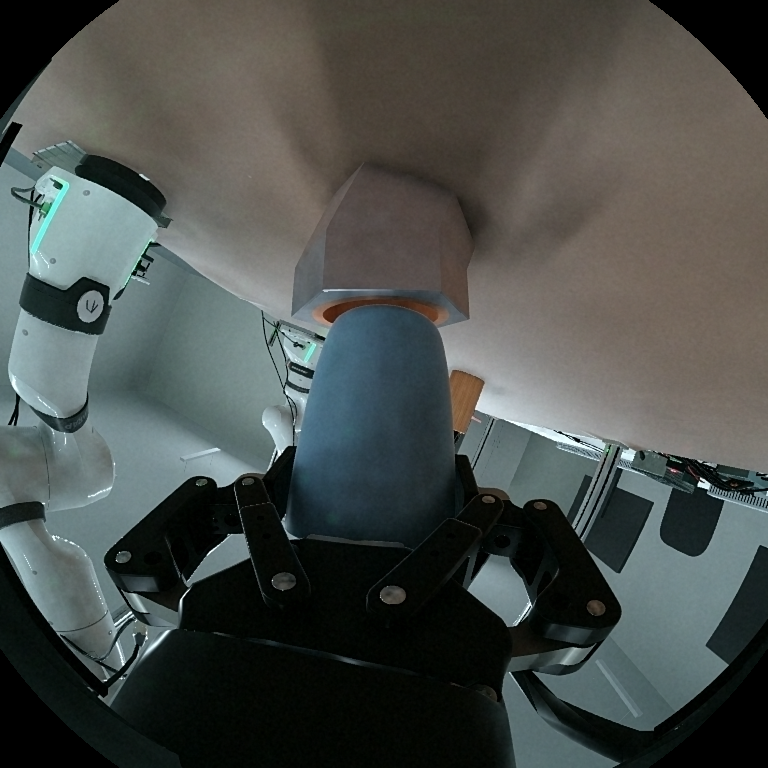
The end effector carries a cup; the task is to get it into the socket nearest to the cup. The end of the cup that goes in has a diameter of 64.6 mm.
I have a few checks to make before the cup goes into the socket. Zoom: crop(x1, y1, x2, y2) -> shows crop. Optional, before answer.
crop(200, 180, 640, 620)
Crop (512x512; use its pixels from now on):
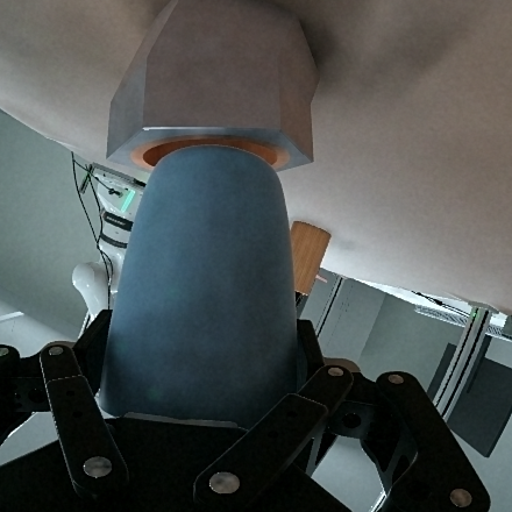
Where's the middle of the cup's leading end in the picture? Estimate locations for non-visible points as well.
(217, 168)
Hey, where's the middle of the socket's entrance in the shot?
(210, 159)
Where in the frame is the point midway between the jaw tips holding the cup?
(205, 327)
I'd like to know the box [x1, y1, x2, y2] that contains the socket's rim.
[143, 138, 277, 174]
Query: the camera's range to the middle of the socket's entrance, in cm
18.4 cm
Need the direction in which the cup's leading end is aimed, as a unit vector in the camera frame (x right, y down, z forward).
[0.08, -0.96, 0.27]
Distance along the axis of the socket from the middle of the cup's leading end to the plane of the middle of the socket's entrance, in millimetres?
7 mm
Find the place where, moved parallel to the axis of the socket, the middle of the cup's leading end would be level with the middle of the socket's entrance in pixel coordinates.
(217, 153)
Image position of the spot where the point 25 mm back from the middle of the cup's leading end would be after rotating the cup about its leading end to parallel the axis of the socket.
(216, 223)
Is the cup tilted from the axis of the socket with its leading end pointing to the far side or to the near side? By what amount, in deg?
13 deg to the far side
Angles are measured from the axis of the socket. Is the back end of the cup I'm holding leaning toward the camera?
Yes.
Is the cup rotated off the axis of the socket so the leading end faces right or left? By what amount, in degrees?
4 deg right
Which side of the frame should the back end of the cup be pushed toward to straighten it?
Right
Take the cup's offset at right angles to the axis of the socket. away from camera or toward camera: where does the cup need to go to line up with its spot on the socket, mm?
away from camera, 12 mm
